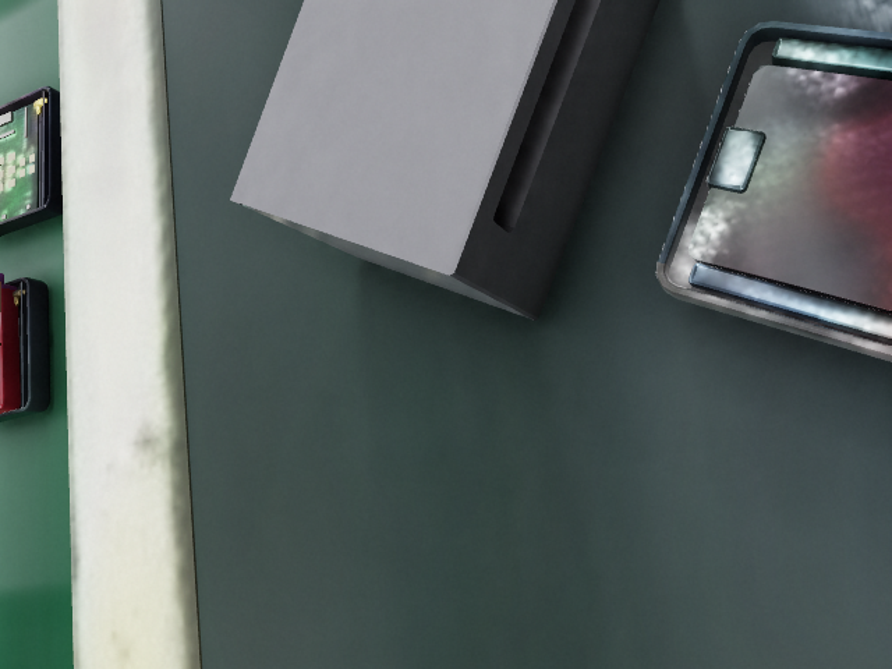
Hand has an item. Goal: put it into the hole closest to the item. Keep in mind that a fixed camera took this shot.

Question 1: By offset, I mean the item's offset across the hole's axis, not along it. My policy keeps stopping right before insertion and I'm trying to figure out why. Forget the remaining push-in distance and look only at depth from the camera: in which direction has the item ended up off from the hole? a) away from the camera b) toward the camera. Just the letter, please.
a
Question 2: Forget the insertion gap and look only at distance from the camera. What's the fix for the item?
Move it toward the camera.
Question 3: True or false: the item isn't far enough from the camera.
False
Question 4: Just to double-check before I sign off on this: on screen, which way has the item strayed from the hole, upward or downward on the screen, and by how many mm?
Downward, 5.3 mm
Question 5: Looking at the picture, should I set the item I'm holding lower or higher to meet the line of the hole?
higher
